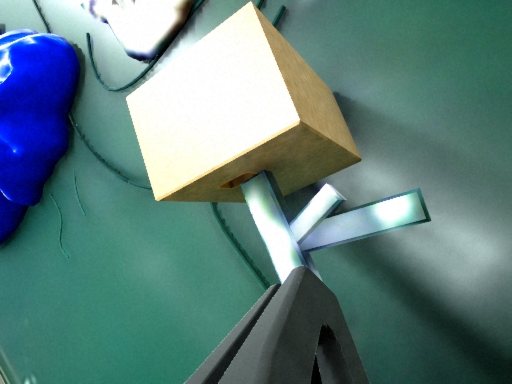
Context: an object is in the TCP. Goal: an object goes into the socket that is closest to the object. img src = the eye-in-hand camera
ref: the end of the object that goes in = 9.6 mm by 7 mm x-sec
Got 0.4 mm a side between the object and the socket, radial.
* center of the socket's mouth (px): (238, 180)
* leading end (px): (255, 177)
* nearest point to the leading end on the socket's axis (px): (239, 182)
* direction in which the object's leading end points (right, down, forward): [-0.34, -0.91, 0.25]
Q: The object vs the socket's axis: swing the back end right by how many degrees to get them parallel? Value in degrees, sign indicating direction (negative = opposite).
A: -1
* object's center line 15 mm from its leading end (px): (273, 224)
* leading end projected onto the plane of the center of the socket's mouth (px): (254, 175)
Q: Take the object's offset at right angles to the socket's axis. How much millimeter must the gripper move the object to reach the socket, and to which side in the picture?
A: 5.0 mm to the left
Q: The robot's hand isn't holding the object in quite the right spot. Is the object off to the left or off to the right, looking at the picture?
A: It's off to the right.
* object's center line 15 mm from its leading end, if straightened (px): (272, 224)
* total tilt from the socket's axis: 2°
